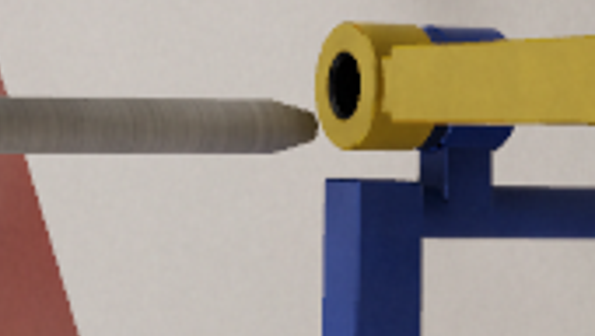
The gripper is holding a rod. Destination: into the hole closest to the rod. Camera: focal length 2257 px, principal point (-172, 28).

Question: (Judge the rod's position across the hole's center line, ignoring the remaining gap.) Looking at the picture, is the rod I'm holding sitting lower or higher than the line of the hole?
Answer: lower
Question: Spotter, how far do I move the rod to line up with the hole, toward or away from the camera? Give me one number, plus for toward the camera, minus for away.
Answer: +2.5 mm
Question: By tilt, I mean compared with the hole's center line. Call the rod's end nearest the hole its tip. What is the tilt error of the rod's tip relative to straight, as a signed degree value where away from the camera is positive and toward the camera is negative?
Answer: +6.4°
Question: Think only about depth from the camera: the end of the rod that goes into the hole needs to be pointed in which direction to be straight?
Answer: Toward the camera
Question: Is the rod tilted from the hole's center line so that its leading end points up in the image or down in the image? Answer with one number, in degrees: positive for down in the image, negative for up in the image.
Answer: -0.6
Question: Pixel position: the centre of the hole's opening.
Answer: (343, 85)
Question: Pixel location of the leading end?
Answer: (309, 126)
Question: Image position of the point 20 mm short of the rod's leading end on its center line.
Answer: (149, 125)
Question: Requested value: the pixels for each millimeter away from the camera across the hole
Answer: 4.4
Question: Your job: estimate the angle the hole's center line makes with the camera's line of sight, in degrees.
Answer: 61.9
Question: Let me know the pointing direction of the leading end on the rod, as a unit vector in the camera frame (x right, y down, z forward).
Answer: [0.93, 0.02, 0.37]
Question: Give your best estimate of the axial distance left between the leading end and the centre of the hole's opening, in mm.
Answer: 2.7
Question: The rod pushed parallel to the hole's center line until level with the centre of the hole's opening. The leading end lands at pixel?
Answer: (331, 127)
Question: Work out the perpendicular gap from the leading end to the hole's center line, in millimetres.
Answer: 5.2
